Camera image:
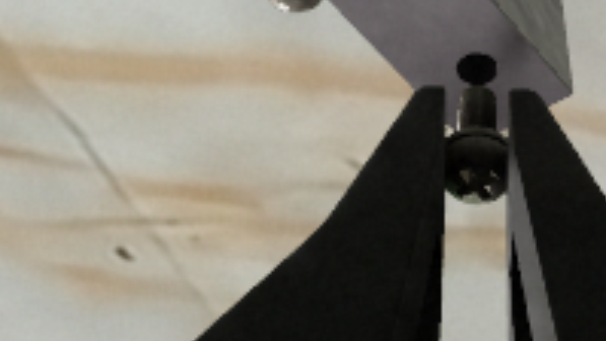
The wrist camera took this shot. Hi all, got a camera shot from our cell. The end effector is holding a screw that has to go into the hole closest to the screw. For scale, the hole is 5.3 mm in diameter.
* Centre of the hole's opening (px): (477, 69)
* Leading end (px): (477, 98)
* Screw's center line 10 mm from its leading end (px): (476, 155)
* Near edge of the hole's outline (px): (477, 52)
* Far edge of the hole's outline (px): (477, 85)
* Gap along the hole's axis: 3.4 mm
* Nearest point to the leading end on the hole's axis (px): (477, 87)
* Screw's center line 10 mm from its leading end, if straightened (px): (477, 157)
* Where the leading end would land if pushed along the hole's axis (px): (477, 80)
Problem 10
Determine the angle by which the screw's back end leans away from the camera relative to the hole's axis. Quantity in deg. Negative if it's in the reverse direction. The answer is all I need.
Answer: -2
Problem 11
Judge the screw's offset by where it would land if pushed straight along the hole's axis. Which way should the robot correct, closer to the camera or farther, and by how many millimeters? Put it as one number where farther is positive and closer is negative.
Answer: -1.8 mm
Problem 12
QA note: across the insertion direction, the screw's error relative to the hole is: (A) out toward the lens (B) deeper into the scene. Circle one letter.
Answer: B
